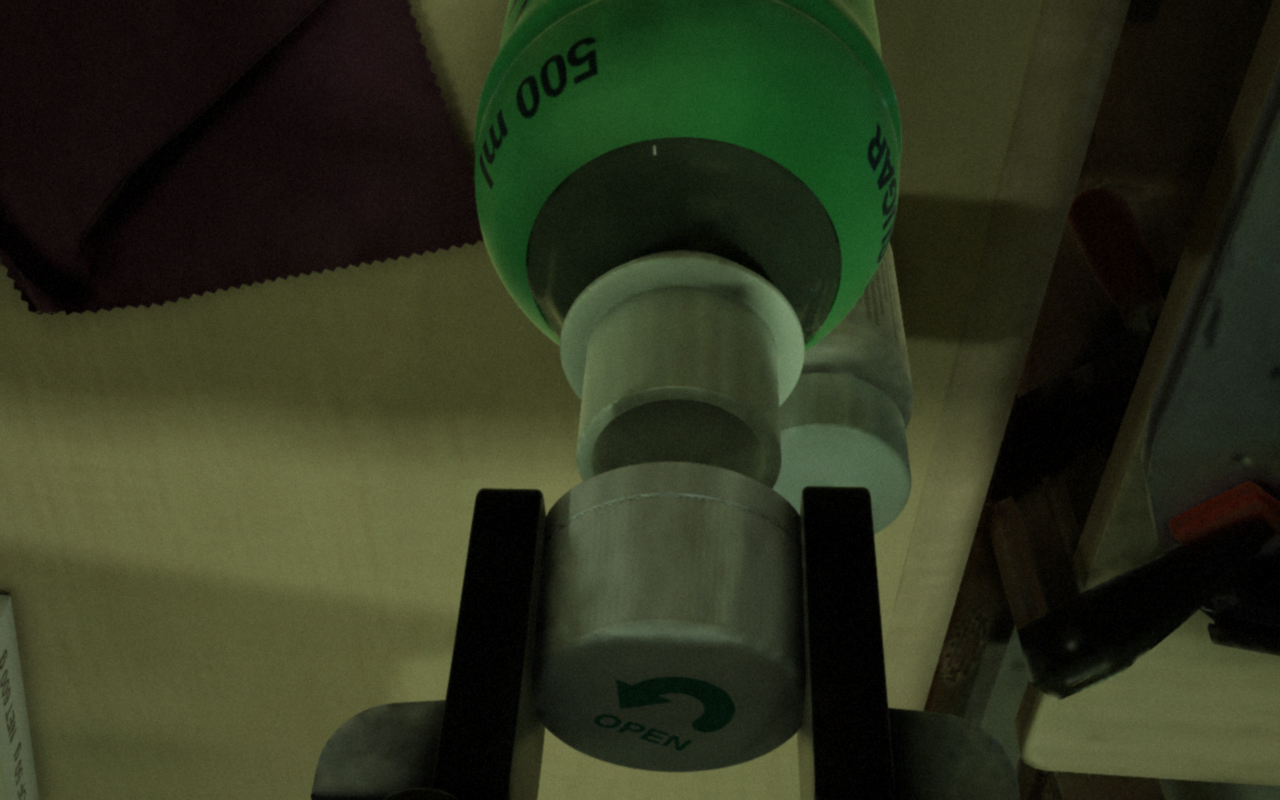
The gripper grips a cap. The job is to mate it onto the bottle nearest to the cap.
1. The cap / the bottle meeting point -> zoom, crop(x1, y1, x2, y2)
crop(460, 240, 1020, 800)
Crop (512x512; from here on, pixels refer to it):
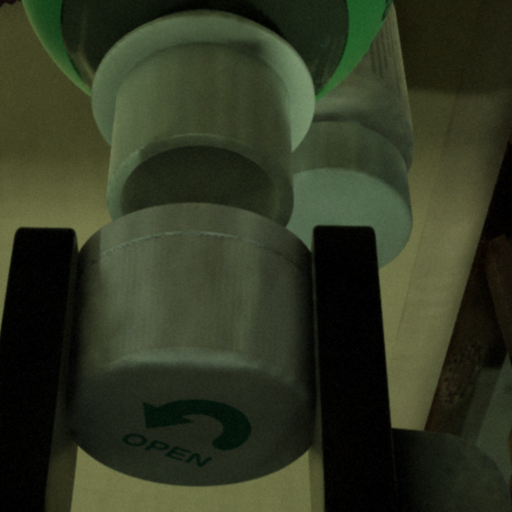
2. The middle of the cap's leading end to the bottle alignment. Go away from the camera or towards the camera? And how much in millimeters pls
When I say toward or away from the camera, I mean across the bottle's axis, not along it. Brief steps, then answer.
Leading end at (195, 280), bottle at (199, 204)
Gap along the axis ≈ 15.0 mm
Pushed straight on, it lands at (198, 195)
Its miss has a component of 9.0 px towards the camera
Scale that way ≈ 5.25 px/mm
Offset = 9.0 / 5.25 = 1.7 mm
Answer: Away, 1.7 mm
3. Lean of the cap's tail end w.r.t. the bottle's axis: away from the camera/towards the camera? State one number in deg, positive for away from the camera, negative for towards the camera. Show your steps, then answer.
If it were straight, the cap would be seen about 49° from end-on
It's seen about 53° from end-on
Its tail end leans 53 - 49 = 4° away from the camera, so its leading end points towards the camera
Answer: 4
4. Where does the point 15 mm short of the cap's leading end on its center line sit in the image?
(192, 384)
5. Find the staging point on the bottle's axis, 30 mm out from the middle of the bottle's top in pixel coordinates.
(194, 387)
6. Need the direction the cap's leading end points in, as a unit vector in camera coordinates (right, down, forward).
[0.04, -0.73, 0.68]
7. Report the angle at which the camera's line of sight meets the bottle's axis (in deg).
46°
